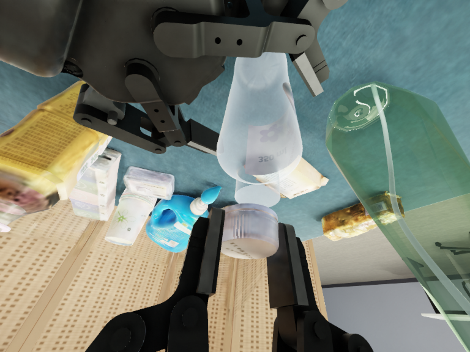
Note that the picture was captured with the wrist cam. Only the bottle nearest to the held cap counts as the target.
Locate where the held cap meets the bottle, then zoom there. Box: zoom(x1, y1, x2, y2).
zoom(180, 180, 280, 280)
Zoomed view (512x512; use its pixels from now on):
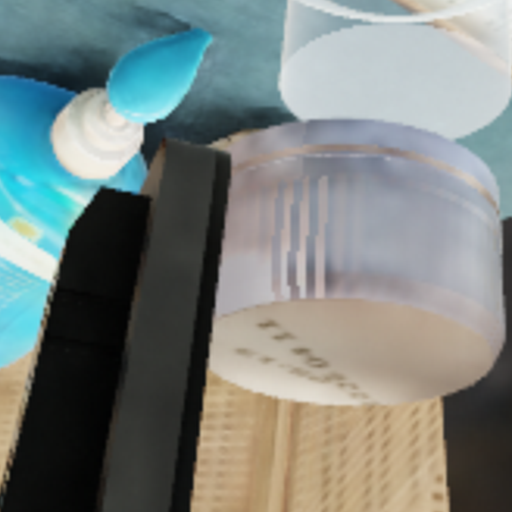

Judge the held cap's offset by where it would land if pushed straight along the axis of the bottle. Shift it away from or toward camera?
Toward

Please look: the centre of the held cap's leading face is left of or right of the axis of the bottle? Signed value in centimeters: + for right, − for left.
-0.50

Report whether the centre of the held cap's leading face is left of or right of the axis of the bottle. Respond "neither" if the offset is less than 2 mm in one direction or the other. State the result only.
Left

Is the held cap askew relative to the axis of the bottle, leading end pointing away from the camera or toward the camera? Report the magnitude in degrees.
Away, 3°

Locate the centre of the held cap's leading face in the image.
[347, 198]

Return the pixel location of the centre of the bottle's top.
[394, 90]

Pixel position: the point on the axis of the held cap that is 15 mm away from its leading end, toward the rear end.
[346, 333]

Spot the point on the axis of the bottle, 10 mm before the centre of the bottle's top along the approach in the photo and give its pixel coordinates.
[395, 175]

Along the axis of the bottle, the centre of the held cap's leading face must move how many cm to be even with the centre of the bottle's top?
0.80 cm

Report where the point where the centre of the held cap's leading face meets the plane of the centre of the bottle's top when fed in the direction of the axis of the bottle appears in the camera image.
[349, 134]

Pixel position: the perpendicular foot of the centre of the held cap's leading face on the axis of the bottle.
[394, 157]
